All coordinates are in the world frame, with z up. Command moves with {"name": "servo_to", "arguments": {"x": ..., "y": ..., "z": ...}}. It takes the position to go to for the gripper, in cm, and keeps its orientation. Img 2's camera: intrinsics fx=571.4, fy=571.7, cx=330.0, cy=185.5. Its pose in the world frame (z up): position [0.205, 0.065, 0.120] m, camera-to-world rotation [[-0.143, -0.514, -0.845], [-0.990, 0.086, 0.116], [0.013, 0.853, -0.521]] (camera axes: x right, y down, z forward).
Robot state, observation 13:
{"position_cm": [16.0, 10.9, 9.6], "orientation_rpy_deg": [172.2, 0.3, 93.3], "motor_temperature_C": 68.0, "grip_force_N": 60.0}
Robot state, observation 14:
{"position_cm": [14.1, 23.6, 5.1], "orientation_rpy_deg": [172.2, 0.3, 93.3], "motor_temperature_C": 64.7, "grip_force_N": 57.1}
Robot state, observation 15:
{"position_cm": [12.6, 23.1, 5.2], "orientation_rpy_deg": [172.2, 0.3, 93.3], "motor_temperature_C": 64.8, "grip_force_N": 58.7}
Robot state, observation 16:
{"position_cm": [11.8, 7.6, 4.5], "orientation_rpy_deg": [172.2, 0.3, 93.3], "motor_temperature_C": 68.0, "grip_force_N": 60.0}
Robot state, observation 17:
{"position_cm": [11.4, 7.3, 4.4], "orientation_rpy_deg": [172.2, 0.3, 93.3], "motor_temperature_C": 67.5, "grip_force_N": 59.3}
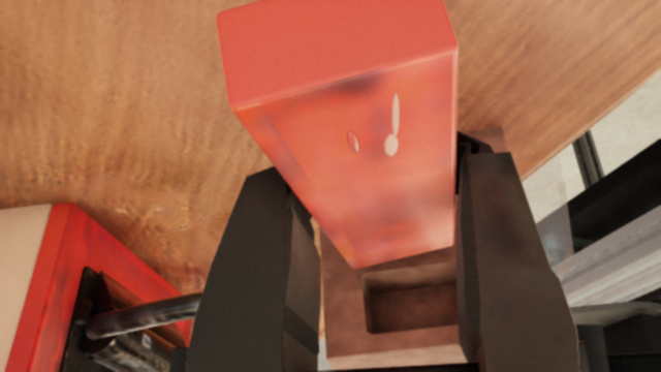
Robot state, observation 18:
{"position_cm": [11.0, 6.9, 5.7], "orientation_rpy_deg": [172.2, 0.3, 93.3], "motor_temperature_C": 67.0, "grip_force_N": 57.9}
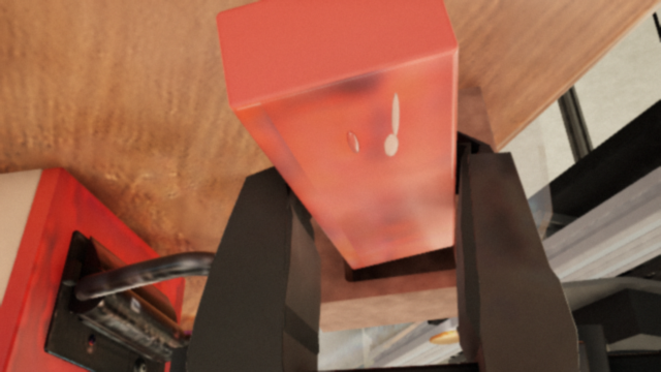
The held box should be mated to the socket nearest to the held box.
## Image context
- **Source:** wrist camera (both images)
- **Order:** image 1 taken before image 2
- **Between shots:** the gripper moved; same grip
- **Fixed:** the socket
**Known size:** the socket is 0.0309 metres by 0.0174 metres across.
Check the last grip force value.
57.9 N
